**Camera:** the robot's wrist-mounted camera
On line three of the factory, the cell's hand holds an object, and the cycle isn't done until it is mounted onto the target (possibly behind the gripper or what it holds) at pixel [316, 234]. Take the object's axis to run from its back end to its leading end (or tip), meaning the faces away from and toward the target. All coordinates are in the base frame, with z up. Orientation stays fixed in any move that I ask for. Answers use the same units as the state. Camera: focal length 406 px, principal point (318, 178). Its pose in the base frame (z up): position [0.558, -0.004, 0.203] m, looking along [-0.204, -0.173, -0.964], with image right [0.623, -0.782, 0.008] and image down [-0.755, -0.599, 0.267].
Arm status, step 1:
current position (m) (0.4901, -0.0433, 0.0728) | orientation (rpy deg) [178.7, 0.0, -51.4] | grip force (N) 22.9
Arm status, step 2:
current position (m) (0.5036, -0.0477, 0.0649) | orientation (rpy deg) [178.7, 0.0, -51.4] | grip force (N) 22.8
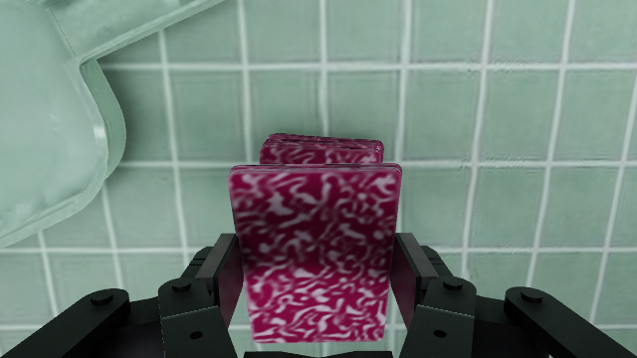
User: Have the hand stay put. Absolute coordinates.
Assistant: (0.5036, -0.0477, 0.0649)

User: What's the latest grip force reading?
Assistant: 22.8 N

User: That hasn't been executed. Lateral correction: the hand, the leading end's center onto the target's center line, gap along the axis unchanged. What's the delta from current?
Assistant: (-0.0059, -0.0045, 0.0000)

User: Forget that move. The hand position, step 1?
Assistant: (0.4901, -0.0433, 0.0728)
